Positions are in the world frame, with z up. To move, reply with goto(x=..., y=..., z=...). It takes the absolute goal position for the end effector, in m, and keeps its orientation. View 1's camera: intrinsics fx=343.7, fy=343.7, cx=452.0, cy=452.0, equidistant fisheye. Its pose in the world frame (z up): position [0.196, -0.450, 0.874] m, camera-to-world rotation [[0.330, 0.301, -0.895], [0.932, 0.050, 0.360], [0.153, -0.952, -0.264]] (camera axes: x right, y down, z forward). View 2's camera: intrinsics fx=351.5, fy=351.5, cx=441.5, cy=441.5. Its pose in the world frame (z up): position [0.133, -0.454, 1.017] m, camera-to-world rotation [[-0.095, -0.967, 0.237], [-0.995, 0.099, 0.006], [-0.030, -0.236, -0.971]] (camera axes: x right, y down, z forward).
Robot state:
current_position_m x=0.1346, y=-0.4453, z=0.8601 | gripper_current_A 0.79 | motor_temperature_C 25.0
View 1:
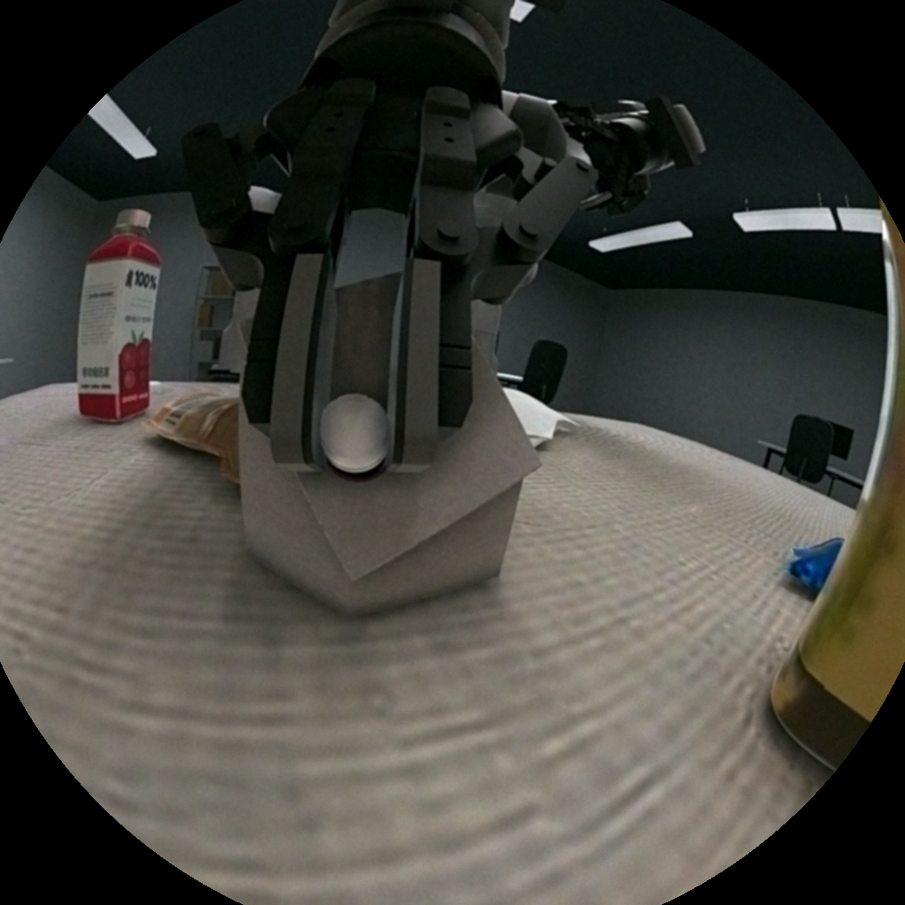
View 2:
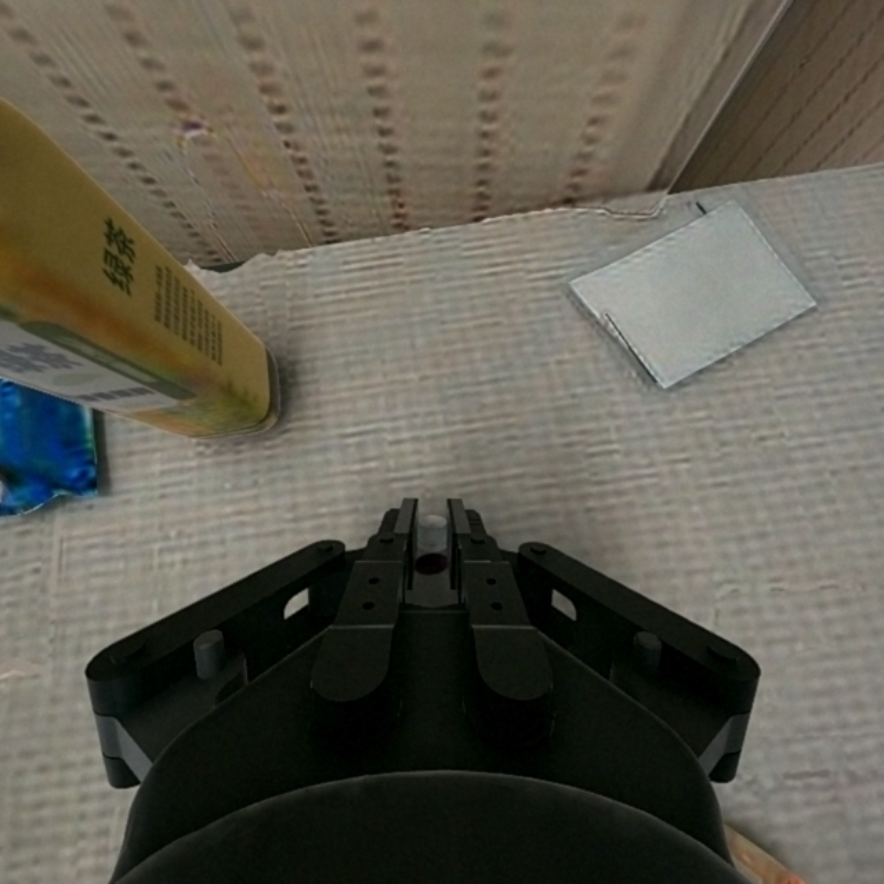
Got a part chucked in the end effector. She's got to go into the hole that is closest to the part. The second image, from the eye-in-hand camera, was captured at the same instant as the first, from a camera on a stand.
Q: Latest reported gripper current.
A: 0.79 A
